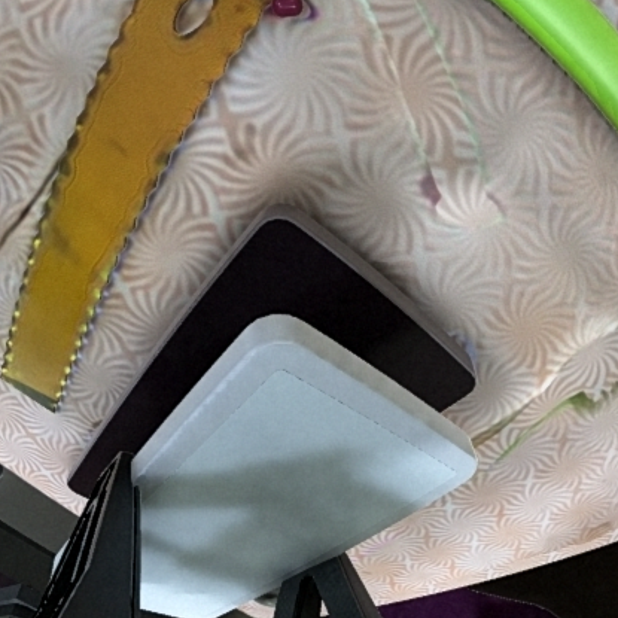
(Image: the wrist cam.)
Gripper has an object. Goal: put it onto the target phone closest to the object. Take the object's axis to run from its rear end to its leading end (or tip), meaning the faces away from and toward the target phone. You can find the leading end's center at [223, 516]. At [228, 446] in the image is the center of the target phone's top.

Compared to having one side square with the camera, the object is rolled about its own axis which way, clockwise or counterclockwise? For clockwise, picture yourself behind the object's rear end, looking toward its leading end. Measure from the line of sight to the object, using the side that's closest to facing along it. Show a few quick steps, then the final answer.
Across its leading end, its midline runs from [115, 477] to [309, 545]
Square to the camera, that would run from [109, 513] to [337, 516]
So it's rolled about 33° clockwise
Answer: clockwise
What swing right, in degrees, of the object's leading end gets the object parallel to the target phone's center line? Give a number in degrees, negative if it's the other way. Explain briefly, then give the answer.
Leading end at [223, 516]
10 mm back along its center line: [222, 552]
If it were straight, that would be at [216, 551]
The difference has a component of 6.4 px right
At about 4.27 px/mm, that's 6.4 / 4.27 = 1.5 mm
Its rear end leans asin(1.5 / 10) = 9° that way, so its leading end points left
Answer: 9
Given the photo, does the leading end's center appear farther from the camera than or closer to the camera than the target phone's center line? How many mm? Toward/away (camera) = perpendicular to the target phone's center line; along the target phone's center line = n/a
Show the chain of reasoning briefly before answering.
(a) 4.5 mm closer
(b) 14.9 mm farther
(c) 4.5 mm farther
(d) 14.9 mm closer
Leading end at [223, 516], target phone at [228, 446]
Gap along the axis ≈ 33.9 mm
Pushed straight on, it lands at [242, 416]
Its miss has a component of 32.4 px closer to the camera
Scale that way ≈ 2.18 px/mm
Offset = 32.4 / 2.18 = 14.9 mm
Answer: d
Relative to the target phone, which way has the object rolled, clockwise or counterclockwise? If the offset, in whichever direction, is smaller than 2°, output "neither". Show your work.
Across its leading end, its midline runs from [115, 477] to [309, 545]
Matched to the target phone, that would run from [115, 478] to [310, 544]
So it's rolled about 1° clockwise
Answer: neither
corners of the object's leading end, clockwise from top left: [270, 297], [478, 439], [205, 603], [50, 561]
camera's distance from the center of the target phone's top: 14.9 cm
